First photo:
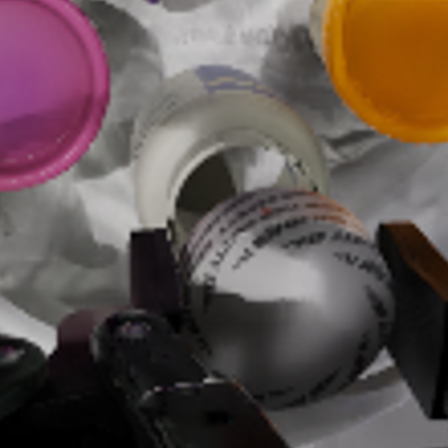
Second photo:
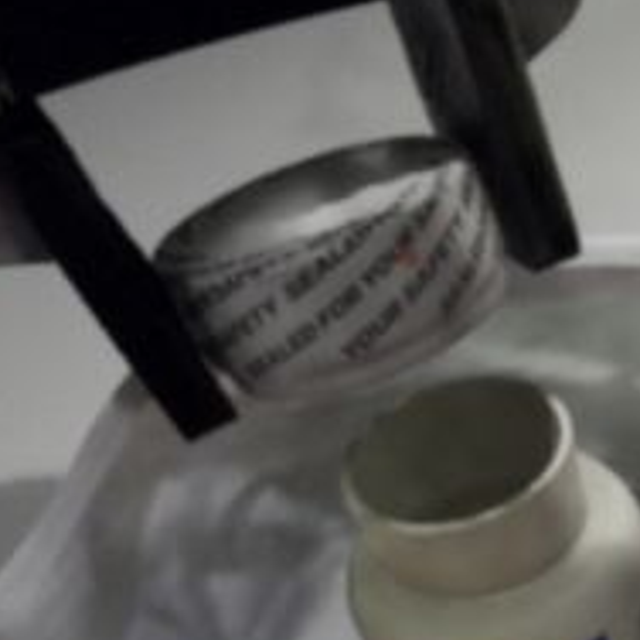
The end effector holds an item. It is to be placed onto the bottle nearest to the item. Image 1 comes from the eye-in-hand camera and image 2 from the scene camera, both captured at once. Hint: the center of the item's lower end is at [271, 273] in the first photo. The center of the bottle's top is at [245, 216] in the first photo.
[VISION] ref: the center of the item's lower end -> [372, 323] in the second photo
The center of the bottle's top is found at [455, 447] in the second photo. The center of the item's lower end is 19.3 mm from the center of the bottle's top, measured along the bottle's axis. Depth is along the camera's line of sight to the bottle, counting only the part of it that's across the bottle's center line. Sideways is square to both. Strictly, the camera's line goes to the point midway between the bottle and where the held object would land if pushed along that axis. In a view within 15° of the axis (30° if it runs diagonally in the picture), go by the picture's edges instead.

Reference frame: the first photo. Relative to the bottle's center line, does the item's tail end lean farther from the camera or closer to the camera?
farther
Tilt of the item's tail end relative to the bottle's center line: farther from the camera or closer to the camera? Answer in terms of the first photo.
farther
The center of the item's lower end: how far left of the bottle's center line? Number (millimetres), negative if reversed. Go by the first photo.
-0.1
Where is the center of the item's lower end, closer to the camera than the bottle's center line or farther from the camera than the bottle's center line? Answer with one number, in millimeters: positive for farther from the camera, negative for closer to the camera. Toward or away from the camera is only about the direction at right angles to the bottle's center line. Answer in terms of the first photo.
6.7
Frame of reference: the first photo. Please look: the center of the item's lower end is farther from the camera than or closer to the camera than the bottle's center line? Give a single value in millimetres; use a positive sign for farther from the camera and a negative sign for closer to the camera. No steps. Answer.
6.7
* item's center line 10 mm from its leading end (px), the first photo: [281, 300]
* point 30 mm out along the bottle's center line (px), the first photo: [266, 262]
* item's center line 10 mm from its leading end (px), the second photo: [337, 253]
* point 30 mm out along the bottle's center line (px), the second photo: [381, 261]
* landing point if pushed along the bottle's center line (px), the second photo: [419, 436]
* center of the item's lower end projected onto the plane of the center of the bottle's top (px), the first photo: [258, 243]
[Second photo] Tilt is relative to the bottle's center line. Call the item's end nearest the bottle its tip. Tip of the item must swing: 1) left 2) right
1
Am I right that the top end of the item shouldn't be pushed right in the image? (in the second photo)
No
